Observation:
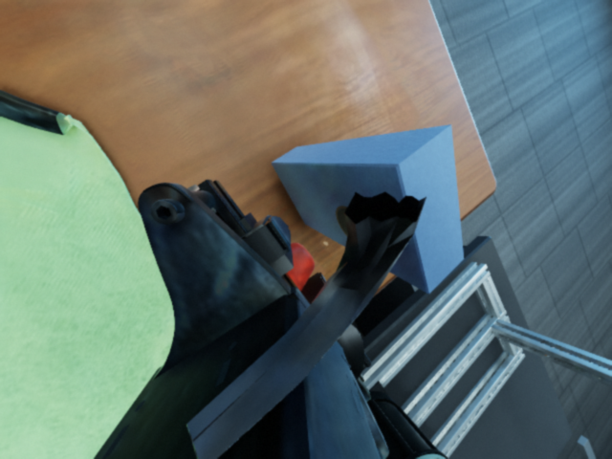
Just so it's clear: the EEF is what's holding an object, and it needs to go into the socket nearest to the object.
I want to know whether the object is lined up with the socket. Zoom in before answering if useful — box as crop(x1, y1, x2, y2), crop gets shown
crop(280, 150, 410, 280)
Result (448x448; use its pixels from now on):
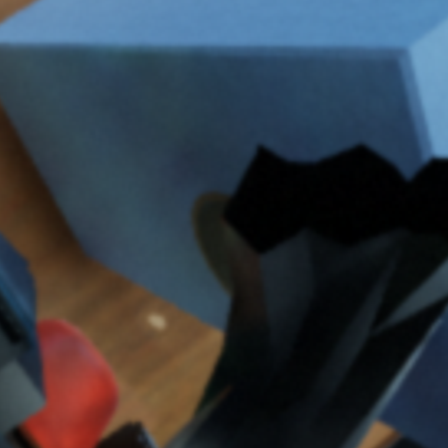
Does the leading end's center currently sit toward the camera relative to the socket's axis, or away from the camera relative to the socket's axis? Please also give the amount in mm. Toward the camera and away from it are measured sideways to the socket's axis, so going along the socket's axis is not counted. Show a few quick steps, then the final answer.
Leading end at [94, 352], socket at [260, 276]
Gap along the axis ≈ 26.2 mm
Pushed straight in, it lands at [220, 253]
Its miss has a component of 15.7 px away from the camera
Scale that way ≈ 2.52 px/mm
Offset = 15.7 / 2.52 = 6.2 mm
=> away, 6.2 mm
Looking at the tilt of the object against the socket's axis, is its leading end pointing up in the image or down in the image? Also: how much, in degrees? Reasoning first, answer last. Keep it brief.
Leading end at [94, 352]
10 mm back along its center line: [43, 393]
If it were straight, that would be at [42, 392]
The difference has a component of 1.0 px down in the image
At about 6.69 px/mm, that's 1.0 / 6.69 = 0.1 mm
Its rear end leans asin(0.1 / 10) = 1° that way, so its leading end points up in the image
=> up, 1°
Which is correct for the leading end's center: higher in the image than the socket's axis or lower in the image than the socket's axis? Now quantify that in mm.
higher, 6.6 mm
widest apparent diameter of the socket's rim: 189 px
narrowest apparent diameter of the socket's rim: 76 px
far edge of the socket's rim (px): [232, 295]
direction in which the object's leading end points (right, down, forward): [0.77, -0.59, 0.24]
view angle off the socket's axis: 66°
